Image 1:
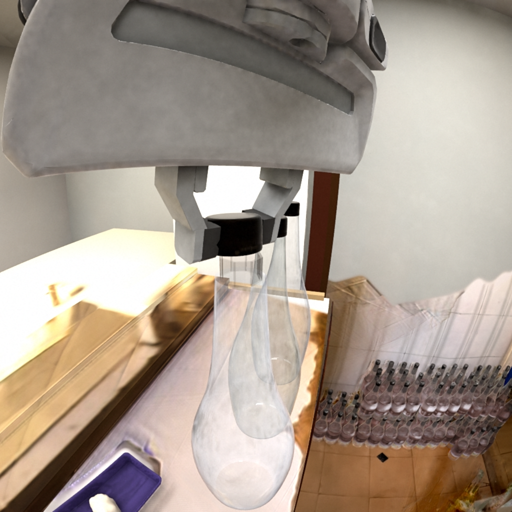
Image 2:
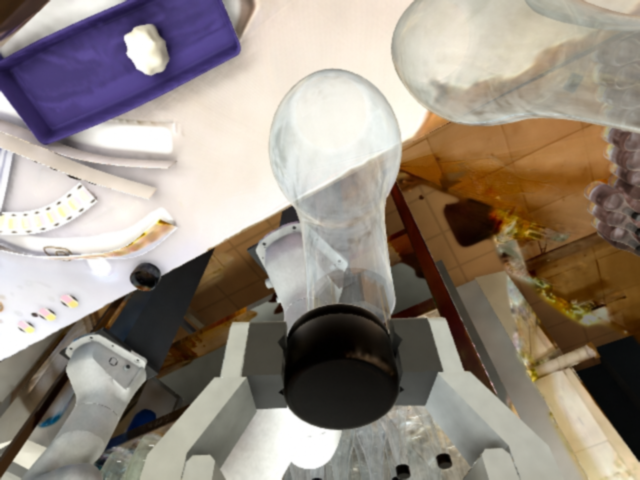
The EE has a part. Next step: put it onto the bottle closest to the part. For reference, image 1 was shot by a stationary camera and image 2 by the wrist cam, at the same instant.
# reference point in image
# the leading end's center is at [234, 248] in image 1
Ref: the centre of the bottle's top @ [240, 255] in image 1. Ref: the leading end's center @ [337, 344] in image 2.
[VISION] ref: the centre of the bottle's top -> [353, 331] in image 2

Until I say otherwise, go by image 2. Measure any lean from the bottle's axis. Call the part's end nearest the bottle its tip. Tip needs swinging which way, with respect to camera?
Toward the camera.

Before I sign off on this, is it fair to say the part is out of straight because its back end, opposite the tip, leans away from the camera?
No

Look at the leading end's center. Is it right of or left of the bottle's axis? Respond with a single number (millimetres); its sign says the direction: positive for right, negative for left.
-5.0

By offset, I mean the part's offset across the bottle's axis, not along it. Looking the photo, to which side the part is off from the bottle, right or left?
Left

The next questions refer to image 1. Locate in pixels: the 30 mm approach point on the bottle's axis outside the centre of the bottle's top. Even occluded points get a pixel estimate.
[241, 200]

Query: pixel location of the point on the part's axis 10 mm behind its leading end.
[233, 230]

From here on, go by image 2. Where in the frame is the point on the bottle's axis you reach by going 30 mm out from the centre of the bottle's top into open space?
[364, 426]

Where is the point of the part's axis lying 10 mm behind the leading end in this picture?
[339, 371]

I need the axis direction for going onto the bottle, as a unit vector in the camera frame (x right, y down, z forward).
[0.00, -0.52, 0.85]

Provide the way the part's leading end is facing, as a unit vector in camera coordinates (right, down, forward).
[-0.01, -0.47, 0.88]

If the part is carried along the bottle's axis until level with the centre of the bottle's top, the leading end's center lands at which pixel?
[337, 332]

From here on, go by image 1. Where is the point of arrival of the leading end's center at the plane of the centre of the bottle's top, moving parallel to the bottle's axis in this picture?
[234, 257]
